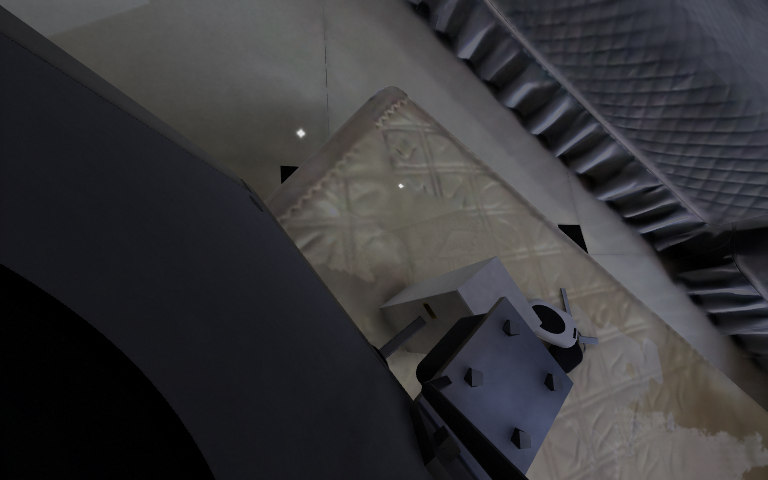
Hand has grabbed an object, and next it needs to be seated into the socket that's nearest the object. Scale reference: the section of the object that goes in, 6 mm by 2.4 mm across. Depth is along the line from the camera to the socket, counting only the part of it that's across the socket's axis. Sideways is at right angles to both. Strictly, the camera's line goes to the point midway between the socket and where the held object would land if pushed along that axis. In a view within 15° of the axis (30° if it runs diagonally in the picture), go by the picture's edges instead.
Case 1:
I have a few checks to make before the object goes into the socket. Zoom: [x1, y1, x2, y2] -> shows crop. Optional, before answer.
[360, 270, 460, 370]
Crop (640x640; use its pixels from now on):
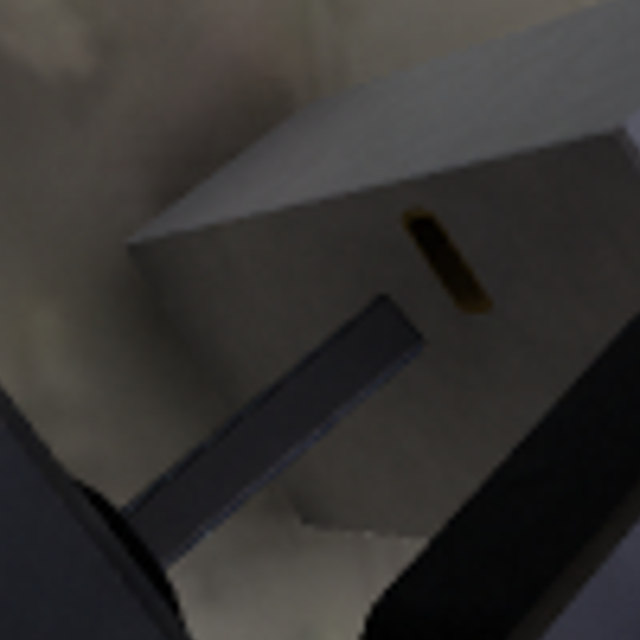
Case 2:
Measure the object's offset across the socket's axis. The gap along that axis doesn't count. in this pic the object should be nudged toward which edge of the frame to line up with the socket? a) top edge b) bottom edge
a
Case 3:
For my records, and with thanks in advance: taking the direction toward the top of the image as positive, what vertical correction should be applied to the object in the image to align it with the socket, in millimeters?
+1.5 mm
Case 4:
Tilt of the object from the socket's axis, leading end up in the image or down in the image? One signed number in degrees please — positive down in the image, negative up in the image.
0
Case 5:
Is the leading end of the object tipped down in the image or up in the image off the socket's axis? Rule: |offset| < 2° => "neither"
neither
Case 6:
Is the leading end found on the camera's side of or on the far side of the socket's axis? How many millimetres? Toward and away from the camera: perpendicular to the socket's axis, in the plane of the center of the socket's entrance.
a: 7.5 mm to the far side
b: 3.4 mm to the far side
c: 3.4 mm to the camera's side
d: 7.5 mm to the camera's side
b
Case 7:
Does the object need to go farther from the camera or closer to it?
Closer to the camera, by 3.4 mm.
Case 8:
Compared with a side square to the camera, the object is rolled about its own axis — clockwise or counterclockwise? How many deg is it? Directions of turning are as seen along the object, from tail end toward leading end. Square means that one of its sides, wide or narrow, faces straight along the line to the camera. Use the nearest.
Unclear from this view: probably between 13° clockwise and 29° counterclockwise. I'd look again from closer, or from another side.
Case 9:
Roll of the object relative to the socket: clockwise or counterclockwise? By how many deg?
Hard to tell from this view: probably between 11° clockwise and 31° counterclockwise. A closer look or another angle would help.
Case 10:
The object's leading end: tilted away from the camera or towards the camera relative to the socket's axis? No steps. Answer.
towards
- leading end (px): [405, 318]
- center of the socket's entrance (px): [445, 261]
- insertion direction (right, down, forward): [0.76, -0.47, 0.45]
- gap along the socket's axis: 5.0 mm
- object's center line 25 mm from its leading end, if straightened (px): [192, 498]
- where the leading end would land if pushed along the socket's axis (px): [444, 285]
